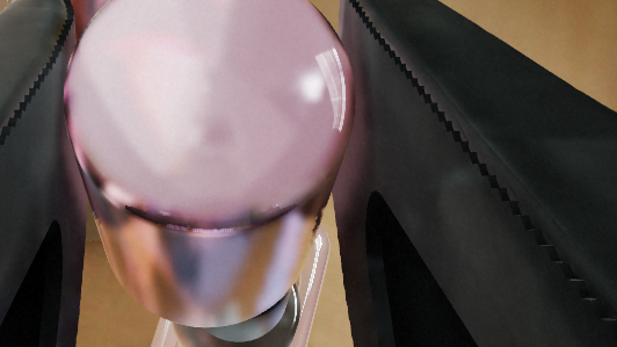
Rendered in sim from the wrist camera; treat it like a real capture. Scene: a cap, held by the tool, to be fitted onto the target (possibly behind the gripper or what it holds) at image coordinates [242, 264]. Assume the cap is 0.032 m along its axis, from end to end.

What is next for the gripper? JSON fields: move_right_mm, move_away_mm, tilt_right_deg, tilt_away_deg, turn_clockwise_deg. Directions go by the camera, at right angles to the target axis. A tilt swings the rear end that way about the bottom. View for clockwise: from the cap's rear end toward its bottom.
{"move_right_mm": 3.7, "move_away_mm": 2.3, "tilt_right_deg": 0, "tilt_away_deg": 4, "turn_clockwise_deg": 0}
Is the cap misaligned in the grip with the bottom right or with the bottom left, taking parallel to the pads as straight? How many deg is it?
0°
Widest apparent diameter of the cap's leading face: 211 px
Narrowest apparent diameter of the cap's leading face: 202 px
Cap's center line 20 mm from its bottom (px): (210, 142)
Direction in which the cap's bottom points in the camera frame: [-0.07, 0.41, 0.91]
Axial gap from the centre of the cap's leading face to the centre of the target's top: 18 mm
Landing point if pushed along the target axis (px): (205, 282)
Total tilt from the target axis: 4°
